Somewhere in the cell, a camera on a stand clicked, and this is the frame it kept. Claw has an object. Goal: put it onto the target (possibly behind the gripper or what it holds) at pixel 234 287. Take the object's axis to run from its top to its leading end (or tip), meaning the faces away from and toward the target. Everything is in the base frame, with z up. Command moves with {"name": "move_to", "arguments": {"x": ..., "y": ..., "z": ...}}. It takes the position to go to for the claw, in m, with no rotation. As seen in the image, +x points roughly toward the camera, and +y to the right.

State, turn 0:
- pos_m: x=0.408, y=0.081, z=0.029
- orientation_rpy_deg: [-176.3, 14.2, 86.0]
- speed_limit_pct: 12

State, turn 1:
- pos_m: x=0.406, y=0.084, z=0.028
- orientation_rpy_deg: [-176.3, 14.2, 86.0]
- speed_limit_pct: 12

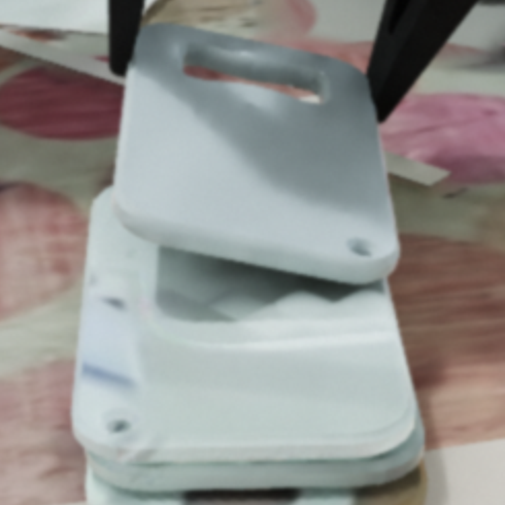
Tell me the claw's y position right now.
0.084
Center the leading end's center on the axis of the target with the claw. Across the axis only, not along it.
{"name": "move_to", "arguments": {"x": 0.436, "y": 0.079, "z": 0.028}}
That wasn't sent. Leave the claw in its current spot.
{"name": "move_to", "arguments": {"x": 0.406, "y": 0.084, "z": 0.028}}
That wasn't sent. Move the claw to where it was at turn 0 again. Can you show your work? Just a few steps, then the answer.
Now at x=0.406, y=0.084, z=0.028
Move by x=0.002, y=-0.003, z=0.001
x: 0.406 + 0.002 = 0.408
y: 0.084 - 0.003 = 0.081
z: 0.028 + 0.001 = 0.029
So: {"name": "move_to", "arguments": {"x": 0.408, "y": 0.081, "z": 0.029}}
